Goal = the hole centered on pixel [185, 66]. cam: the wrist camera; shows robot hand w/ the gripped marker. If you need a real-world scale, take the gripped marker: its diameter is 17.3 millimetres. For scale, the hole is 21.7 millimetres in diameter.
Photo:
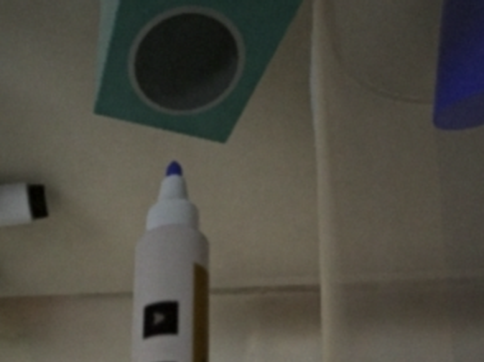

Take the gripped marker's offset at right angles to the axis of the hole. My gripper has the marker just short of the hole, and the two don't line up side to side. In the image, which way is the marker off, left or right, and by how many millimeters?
Left, 1.9 mm

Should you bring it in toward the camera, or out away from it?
In toward the camera

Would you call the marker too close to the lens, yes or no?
No

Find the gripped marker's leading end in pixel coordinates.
[174, 162]

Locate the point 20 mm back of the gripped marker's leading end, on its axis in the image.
[172, 235]

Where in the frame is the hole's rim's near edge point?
[187, 12]

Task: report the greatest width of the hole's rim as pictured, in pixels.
107

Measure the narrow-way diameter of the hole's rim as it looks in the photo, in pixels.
95

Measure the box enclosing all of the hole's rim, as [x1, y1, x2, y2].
[134, 12, 238, 110]

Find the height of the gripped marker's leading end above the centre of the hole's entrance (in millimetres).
6.0

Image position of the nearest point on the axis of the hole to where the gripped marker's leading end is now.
[184, 89]

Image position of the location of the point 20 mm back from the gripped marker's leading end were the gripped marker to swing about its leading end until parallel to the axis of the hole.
[172, 235]

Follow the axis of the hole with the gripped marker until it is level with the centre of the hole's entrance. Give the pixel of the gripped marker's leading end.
[175, 141]
